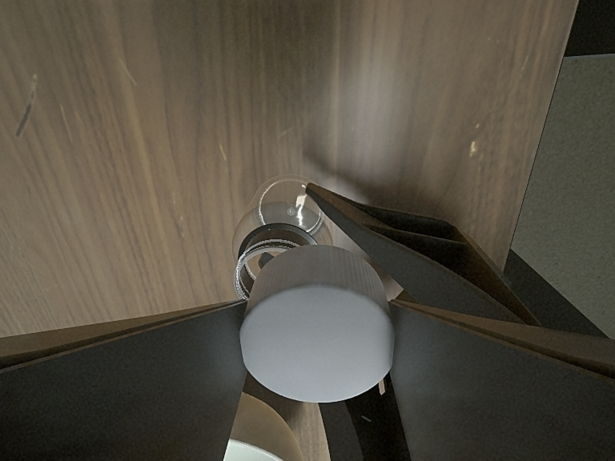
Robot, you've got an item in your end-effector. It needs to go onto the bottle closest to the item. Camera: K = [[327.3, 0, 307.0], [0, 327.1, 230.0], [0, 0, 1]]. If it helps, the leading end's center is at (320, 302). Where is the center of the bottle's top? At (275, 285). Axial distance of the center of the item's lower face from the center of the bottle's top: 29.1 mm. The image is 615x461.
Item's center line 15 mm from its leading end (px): (320, 342)
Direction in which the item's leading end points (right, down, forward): [0.03, -0.44, 0.90]
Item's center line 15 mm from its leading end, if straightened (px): (320, 342)
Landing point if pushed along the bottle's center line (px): (320, 251)
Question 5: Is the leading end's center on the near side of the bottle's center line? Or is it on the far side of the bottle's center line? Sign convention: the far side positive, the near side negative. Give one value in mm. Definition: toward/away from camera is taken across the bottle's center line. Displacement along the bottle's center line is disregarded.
-16.5
